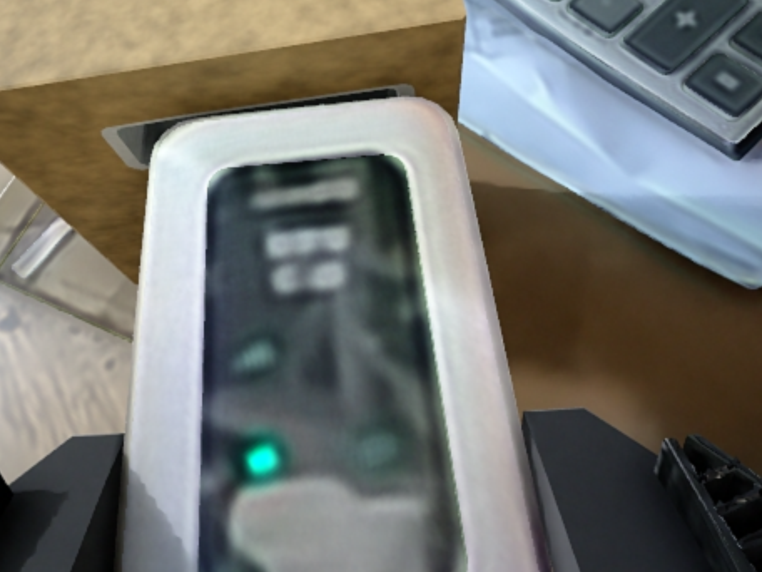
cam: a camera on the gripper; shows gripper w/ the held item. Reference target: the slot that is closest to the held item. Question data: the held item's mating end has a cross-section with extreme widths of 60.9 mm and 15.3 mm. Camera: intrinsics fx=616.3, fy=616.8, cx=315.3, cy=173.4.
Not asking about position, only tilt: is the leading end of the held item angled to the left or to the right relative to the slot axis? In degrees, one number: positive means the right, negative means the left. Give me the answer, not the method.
0.6
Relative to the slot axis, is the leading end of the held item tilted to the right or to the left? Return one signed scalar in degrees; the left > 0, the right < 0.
-0.6
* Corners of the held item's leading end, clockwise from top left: [173, 116], [424, 88], [421, 126], [193, 151]
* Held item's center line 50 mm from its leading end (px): [315, 366]
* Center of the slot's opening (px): [262, 129]
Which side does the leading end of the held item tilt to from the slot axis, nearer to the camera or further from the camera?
Nearer
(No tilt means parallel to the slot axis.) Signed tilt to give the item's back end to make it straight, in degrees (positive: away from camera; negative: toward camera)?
-3.1°
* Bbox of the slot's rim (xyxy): [112, 85, 402, 167]
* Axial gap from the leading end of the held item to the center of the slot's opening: 3.9 mm
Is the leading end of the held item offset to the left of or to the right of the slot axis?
Right
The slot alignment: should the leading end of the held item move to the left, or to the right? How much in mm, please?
Left, 8.7 mm
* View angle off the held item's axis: 56.7 deg
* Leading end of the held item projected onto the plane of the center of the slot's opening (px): [301, 106]
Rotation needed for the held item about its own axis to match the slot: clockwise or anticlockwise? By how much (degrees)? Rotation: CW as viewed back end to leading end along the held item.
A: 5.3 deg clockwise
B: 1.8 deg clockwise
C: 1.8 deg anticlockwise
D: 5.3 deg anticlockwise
C
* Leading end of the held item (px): [302, 121]
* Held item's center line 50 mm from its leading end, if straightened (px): [319, 362]
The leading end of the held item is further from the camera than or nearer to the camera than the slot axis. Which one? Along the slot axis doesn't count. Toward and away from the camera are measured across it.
Nearer
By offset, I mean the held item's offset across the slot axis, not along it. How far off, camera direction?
7.8 mm too close to the camera.
